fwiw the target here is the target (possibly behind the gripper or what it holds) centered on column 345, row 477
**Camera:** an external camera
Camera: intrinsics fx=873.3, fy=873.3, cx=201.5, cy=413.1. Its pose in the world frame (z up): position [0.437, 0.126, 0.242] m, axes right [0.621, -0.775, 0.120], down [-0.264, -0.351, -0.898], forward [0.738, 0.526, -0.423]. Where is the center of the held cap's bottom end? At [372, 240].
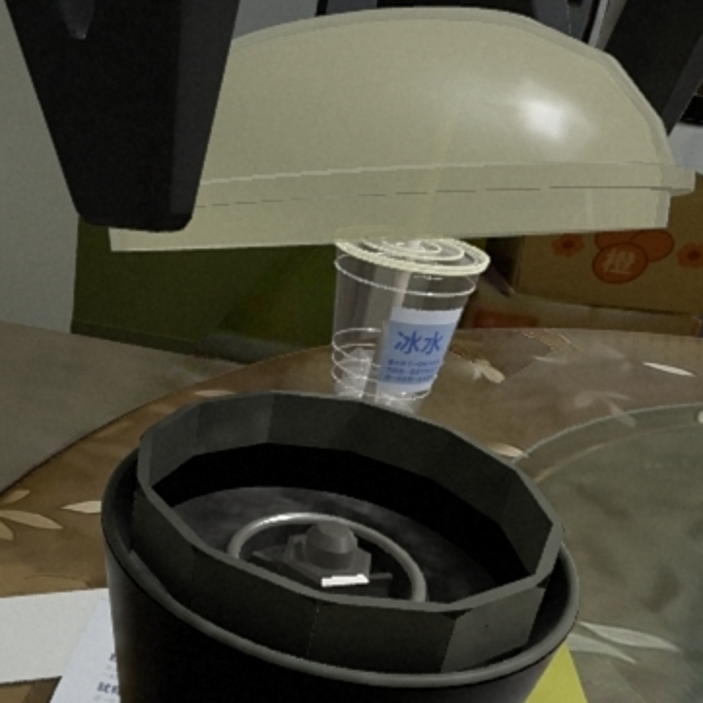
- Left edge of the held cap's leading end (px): [121, 251]
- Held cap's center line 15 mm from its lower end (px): [371, 88]
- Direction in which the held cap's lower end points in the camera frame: [0.04, 0.98, 0.18]
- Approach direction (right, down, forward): [-0.12, 0.90, 0.42]
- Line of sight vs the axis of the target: 63 degrees
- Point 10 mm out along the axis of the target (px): [362, 402]
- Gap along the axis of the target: 29.6 mm
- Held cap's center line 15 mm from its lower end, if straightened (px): [403, 87]
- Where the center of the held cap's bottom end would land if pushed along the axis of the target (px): [321, 486]
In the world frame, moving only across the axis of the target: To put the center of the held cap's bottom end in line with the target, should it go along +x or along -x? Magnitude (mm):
4.2 mm +x
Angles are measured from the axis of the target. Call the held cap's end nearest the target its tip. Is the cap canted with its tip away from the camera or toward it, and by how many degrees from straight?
Tip toward the camera, 13°
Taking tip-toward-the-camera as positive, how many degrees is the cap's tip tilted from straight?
13 degrees
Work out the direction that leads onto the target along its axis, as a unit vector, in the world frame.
[0.00, 0.00, -1.00]
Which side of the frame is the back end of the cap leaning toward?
Left
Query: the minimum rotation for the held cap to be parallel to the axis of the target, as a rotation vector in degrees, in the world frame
[16, -6, 0]
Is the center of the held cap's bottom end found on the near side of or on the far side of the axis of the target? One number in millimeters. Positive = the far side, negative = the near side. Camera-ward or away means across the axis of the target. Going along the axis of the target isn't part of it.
-3.5
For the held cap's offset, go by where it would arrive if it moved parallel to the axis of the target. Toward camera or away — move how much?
3.5 mm away from the camera.
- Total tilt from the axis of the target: 17 degrees
